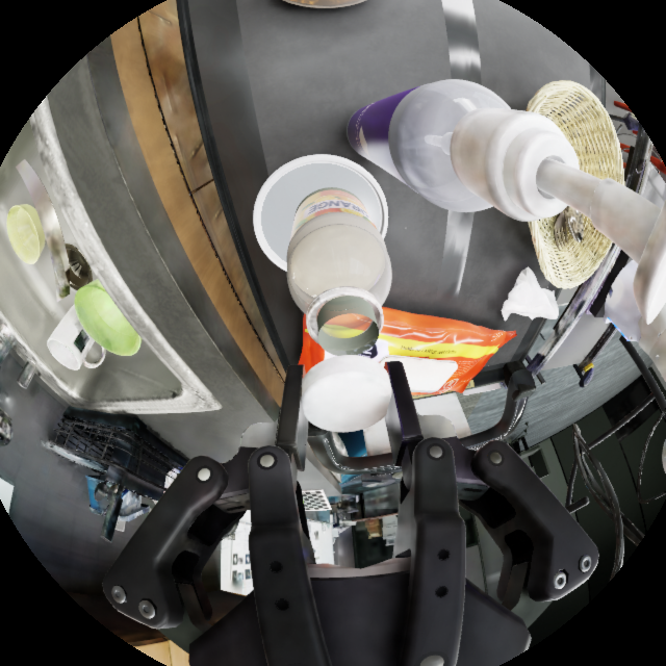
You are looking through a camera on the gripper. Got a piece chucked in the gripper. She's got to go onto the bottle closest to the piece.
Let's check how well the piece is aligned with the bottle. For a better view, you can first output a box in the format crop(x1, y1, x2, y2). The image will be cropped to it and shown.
crop(220, 240, 440, 460)
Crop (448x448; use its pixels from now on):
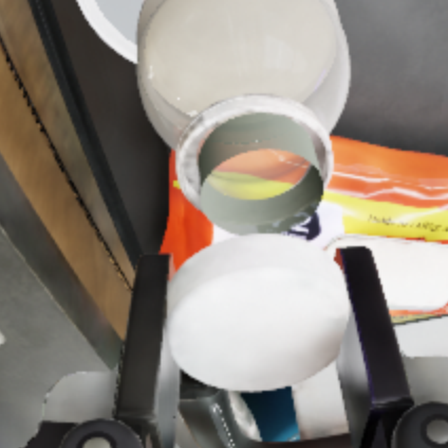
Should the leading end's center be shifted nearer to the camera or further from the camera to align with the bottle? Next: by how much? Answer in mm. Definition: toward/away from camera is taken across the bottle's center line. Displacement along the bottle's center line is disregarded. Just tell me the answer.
6.1 mm nearer
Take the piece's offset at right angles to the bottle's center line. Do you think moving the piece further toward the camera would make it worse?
No
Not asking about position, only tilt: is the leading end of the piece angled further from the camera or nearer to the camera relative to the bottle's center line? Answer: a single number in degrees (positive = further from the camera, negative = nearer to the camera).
10
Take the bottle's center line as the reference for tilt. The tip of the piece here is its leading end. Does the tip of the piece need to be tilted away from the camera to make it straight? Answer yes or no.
no
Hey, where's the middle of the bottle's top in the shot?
(255, 173)
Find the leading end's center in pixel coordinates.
(257, 303)
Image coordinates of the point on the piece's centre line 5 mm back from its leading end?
(259, 323)
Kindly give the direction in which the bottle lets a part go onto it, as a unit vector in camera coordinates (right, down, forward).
[-0.06, -0.71, 0.70]
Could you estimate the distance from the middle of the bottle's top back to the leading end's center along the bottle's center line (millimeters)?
28.8
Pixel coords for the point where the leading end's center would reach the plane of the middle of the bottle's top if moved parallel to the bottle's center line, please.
(245, 194)
